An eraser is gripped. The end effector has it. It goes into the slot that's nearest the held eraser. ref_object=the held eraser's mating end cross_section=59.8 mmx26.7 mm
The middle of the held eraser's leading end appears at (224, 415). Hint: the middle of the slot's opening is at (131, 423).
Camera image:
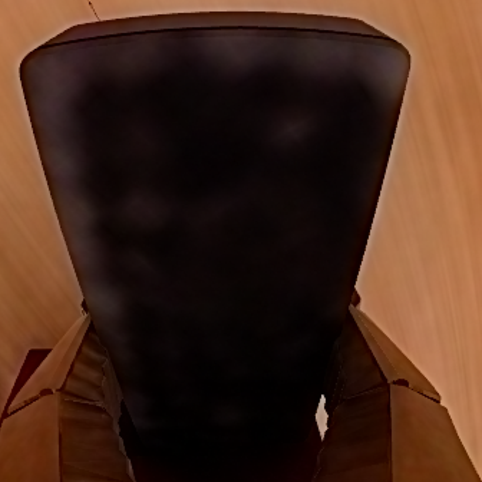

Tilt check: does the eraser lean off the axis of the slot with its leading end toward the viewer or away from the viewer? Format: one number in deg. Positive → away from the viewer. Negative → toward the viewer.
12
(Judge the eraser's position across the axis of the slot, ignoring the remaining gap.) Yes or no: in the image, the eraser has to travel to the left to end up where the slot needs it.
Yes
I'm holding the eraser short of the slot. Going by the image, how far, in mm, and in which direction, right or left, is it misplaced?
35 mm, right
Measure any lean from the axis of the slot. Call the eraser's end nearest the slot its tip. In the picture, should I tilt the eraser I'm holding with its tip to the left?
Yes
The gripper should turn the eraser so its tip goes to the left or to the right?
So the tip goes to the left.
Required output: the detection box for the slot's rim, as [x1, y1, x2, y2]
[40, 394, 219, 455]
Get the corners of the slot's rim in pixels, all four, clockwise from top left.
(58, 394), (215, 394), (219, 455), (40, 453)
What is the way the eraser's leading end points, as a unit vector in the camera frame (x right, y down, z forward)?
[-0.04, 0.65, 0.76]
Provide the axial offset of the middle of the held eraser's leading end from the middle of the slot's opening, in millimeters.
4
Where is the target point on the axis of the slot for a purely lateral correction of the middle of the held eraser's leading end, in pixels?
(129, 415)
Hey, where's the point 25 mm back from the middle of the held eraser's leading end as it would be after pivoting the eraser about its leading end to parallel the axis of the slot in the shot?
(226, 362)
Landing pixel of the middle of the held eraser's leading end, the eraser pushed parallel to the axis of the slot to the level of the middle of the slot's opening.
(224, 423)
